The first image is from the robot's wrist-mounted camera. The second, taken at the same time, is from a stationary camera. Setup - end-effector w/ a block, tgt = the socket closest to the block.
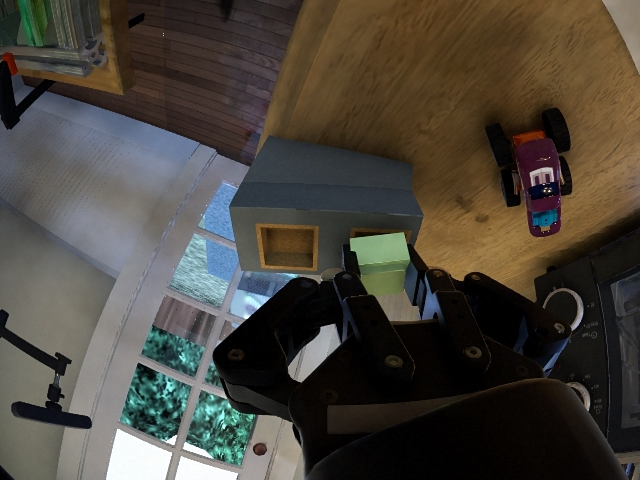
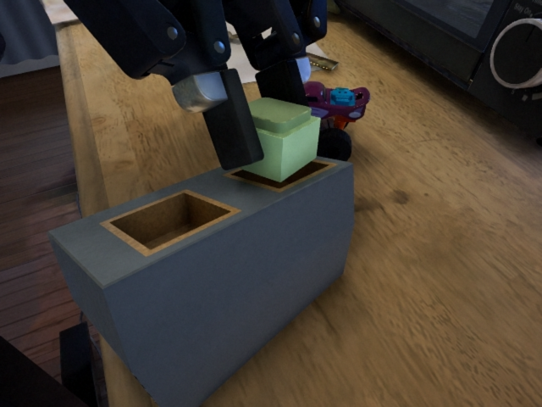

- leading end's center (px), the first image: (377, 251)
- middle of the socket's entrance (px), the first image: (377, 252)
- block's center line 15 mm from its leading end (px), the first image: (380, 271)
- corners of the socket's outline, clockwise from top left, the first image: (355, 231), (407, 233), (396, 270), (349, 269)
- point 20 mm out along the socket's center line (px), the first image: (381, 275)
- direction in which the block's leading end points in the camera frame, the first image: [0.01, -0.77, 0.64]
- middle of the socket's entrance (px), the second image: (279, 169)
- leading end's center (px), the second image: (269, 159)
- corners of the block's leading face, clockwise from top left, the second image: (220, 162), (261, 141), (316, 157), (280, 182)
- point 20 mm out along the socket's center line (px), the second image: (275, 126)
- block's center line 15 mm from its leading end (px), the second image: (271, 128)
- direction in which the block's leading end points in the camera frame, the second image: [-0.05, 0.86, 0.52]
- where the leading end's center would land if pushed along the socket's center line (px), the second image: (270, 168)
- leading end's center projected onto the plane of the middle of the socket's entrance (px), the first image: (376, 246)
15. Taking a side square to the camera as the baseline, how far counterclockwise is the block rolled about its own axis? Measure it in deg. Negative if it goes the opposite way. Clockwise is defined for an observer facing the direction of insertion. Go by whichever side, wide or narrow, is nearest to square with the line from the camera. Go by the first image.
-4
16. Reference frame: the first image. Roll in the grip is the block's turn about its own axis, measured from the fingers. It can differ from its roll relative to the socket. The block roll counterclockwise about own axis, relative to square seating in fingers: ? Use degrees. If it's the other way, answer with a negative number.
9
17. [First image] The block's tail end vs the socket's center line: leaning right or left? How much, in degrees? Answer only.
left, 2 degrees
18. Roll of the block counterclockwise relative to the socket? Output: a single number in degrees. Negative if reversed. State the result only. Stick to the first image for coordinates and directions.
12
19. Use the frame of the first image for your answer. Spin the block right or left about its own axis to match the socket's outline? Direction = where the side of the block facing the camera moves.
right
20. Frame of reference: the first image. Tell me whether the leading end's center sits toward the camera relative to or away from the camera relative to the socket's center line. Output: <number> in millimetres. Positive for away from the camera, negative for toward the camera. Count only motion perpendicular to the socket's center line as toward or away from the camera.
-4.8
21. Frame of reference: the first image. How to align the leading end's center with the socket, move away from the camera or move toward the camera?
away
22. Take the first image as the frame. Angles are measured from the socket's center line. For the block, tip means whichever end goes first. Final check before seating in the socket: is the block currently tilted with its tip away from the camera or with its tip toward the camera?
It is tilted with its tip 11° toward the camera.
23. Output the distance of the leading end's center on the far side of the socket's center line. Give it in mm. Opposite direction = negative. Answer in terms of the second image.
2.6
